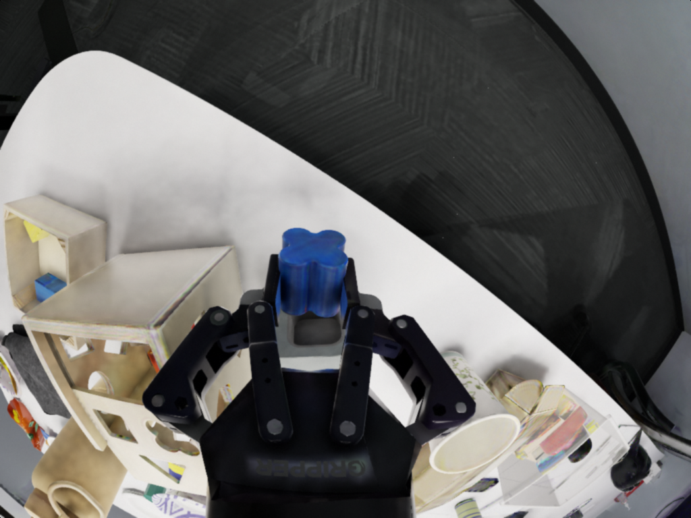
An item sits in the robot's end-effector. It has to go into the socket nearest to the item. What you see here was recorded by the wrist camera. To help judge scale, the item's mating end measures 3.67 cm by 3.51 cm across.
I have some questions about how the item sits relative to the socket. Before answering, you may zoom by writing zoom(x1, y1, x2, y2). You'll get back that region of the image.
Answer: zoom(260, 230, 430, 400)
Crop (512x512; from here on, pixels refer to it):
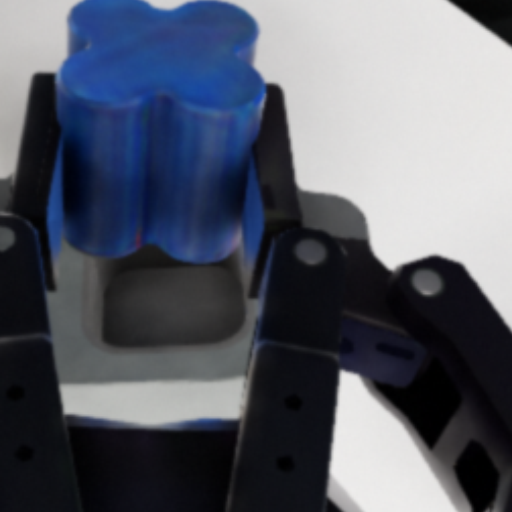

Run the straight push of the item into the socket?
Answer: No. Swing the item's back end 8.6° to the left and 5.0° nearer to the camera, pivoting on its leading end. Move the item 2.1 mm further from the camera. Then guide it straight in.

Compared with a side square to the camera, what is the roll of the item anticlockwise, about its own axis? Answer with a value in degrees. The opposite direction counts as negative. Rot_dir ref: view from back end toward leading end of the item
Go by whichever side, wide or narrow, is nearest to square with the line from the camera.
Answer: 0.8
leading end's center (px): (151, 200)
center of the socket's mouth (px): (166, 281)
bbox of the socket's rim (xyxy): [89, 220, 246, 347]
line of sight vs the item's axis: 44.4°
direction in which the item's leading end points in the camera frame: [-0.12, 0.78, 0.61]
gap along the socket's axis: 34.3 mm
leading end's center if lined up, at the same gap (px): (152, 192)
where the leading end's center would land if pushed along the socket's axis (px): (166, 289)
